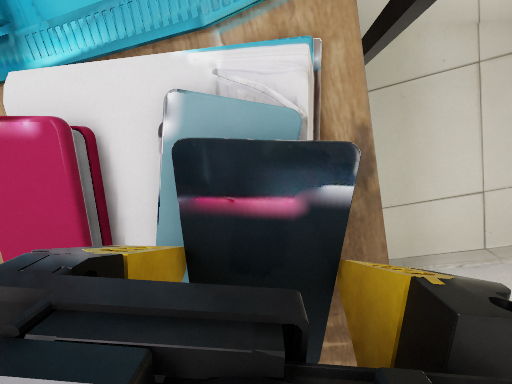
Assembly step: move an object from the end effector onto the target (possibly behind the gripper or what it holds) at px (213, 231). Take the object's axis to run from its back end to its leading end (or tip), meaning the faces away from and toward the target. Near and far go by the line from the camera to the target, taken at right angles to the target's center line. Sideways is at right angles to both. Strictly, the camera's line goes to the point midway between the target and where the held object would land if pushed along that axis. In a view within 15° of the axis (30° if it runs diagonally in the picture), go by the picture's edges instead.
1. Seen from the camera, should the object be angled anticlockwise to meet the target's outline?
No
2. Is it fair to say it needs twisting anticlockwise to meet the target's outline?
No
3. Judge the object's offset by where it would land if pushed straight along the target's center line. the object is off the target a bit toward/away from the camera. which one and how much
away, 2.2 mm
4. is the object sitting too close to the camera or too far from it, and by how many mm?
too far from the camera, 2.2 mm
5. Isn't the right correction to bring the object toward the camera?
Yes
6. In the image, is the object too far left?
No
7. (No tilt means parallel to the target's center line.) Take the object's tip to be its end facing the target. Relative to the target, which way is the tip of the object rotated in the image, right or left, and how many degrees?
Left, 9 degrees
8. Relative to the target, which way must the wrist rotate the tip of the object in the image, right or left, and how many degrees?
Right, 9 degrees
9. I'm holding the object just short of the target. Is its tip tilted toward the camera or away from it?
Toward the camera.
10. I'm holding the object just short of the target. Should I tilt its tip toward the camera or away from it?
Away from the camera.
